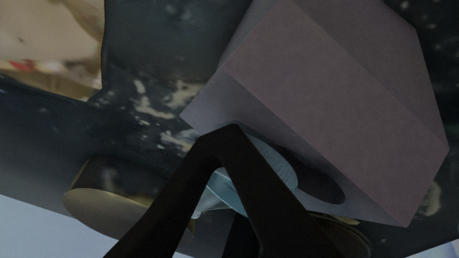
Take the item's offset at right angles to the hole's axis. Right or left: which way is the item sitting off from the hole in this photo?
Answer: left
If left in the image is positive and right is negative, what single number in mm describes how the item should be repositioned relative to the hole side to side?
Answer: -13.6 mm
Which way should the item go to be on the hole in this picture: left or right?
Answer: right
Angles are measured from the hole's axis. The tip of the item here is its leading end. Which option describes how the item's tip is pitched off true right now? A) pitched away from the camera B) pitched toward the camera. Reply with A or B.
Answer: A
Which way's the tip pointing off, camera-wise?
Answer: Away from the camera.
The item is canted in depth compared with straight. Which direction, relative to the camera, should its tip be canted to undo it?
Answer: Toward the camera
